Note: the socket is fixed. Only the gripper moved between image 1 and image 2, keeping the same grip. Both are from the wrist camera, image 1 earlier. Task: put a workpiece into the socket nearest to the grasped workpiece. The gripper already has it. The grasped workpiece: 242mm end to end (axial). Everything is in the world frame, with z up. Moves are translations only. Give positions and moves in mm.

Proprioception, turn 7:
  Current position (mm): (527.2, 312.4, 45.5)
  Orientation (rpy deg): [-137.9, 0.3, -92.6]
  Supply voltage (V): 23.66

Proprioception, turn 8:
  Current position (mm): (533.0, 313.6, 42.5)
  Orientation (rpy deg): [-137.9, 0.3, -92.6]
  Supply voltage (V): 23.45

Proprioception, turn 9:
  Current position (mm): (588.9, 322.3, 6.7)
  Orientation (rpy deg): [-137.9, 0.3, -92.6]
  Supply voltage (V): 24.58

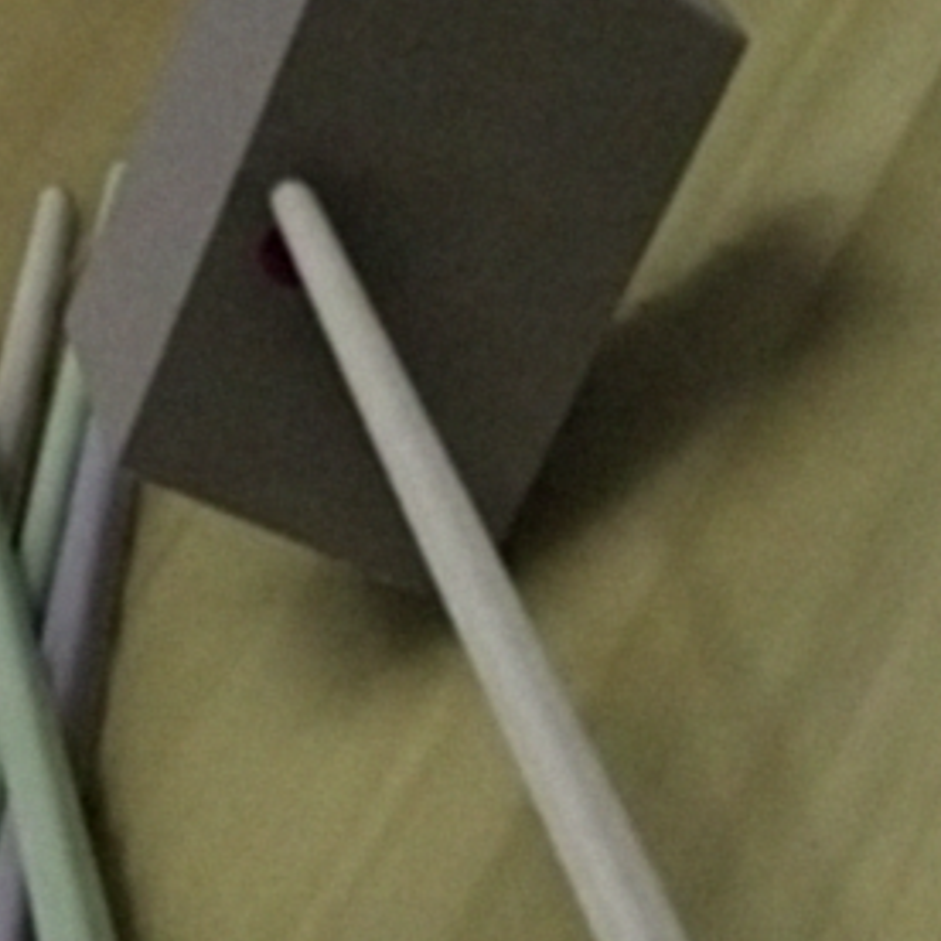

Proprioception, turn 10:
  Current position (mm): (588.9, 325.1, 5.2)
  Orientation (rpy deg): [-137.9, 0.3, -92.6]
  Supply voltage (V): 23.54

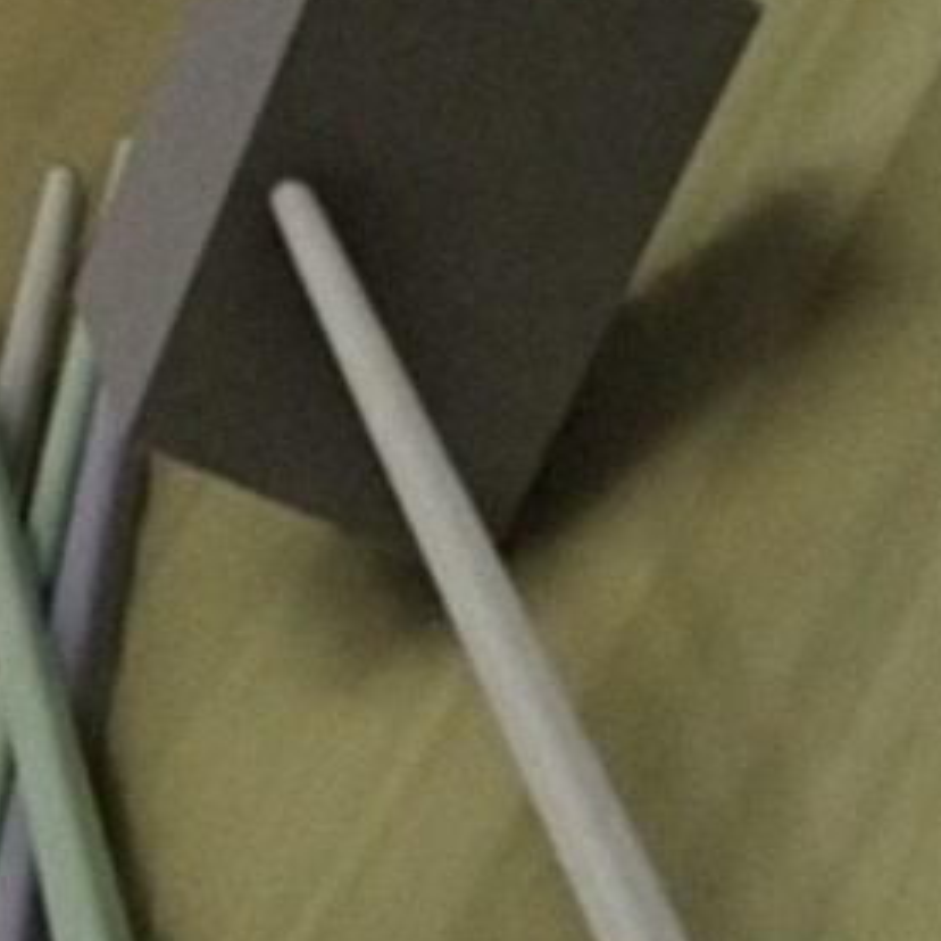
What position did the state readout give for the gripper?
(588.9, 325.1, 5.2)
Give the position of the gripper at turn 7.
(527.2, 312.4, 45.5)
